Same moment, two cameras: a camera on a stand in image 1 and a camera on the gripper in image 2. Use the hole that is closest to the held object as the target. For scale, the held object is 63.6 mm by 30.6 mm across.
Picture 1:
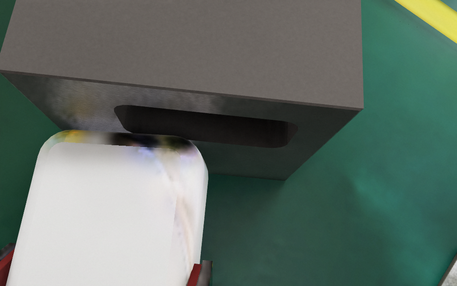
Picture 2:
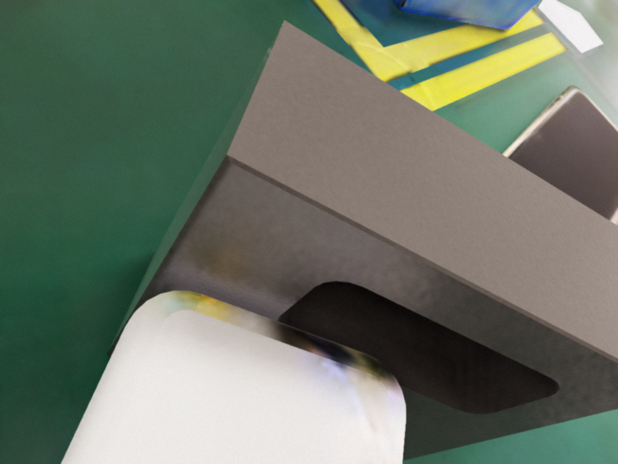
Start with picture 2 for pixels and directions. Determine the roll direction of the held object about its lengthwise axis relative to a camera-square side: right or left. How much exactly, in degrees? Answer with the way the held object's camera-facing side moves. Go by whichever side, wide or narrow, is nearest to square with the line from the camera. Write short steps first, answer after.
Across its leading end, its midline runs from [170, 304] to [368, 374]
Square to the camera, that would run from [169, 313] to [374, 367]
So it's rolled about 11° right
So: 11° right
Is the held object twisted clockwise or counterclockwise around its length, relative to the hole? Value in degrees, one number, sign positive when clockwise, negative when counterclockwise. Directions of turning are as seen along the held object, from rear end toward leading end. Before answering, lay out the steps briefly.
Across its leading end, its midline runs from [170, 304] to [368, 374]
Matched to the hole, that would run from [173, 298] to [361, 378]
So it's rolled about 8° counterclockwise
So: -8
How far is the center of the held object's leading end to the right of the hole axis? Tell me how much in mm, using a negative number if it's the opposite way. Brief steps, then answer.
Leading end at [272, 340], hole at [416, 357]
Gap along the axis ≈ 2.6 mm
Pushed straight in, it lands at [274, 331]
Its miss has a component of 143.8 px left
Scale that way ≈ 4.21 px/mm
Offset = 143.8 / 4.21 = 34.2 mm
So: -34.2
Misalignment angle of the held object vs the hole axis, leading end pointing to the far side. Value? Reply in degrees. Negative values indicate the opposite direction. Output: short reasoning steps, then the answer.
If it were straight, the held object would be seen about 65° from end-on
It's seen about 65° from end-on
Its rear end leans 65 - 65 = 0°
So: 0
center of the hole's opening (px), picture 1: [206, 128]
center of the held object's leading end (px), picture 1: [131, 140]
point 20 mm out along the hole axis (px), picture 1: [200, 181]
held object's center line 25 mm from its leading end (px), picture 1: [121, 201]
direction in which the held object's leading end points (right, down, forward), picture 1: [0.08, -0.95, 0.30]
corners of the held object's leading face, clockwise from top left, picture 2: [178, 279], [391, 357], [347, 389], [163, 325]
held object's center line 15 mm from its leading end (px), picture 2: [256, 400]
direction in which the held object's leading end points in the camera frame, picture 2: [0.20, -0.77, 0.61]
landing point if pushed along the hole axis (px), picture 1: [132, 134]
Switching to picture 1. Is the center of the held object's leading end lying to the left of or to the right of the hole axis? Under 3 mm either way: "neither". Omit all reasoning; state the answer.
left
